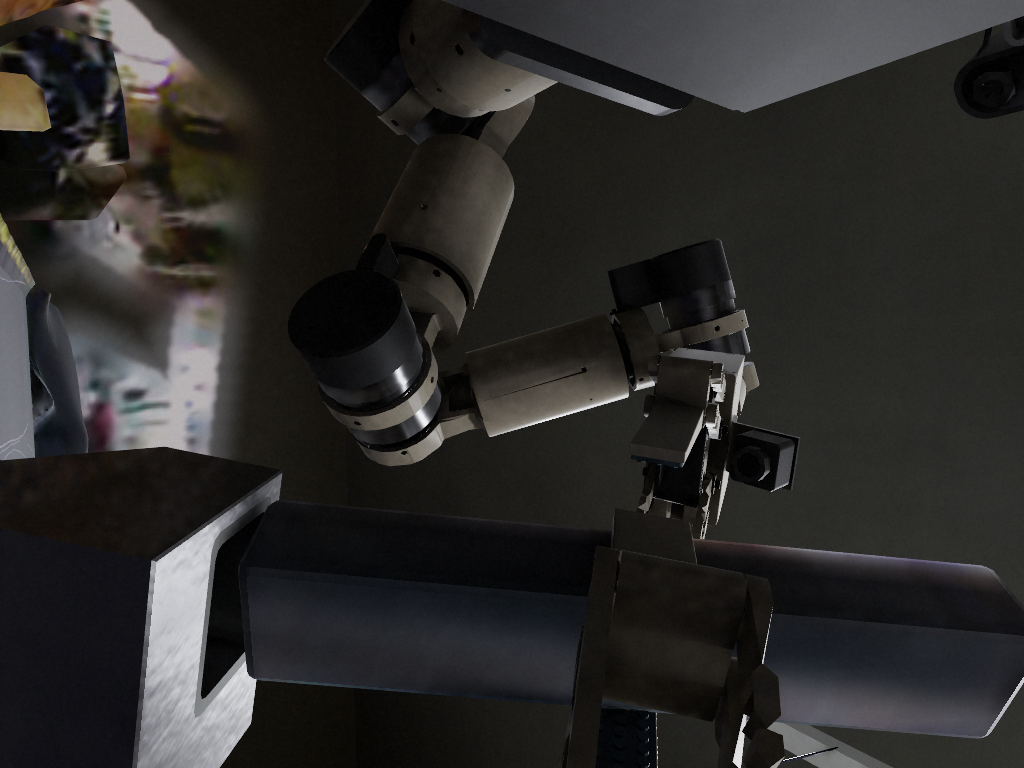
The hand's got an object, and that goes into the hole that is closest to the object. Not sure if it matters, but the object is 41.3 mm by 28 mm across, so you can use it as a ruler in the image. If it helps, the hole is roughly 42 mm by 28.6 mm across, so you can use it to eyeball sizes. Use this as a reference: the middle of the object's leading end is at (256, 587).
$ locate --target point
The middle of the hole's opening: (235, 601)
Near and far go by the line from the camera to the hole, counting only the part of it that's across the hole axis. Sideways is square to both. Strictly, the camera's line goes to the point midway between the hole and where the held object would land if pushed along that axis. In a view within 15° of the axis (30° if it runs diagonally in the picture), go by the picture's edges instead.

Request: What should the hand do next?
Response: Swing the object's tail end 7° toward the bottom of the picture and 4° nearer to the camera, pivoting on its leading end. Twist it 18° clockwise, as seen from its tail end. Move the object 4.4 mm toward the bottom of the picture and 1.3 mm nearer to the camera. Then guide it straight in.
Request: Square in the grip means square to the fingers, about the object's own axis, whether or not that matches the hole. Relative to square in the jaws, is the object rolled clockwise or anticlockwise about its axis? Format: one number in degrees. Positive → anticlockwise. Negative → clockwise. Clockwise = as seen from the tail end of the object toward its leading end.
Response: 8
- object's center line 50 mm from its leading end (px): (442, 603)
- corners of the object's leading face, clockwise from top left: (268, 498), (273, 604), (243, 679), (233, 566)
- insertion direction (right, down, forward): [-0.98, -0.19, 0.05]
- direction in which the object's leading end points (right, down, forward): [-0.99, -0.10, -0.05]
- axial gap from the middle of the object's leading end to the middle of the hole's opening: 3.8 mm
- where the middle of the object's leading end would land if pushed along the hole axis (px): (242, 584)
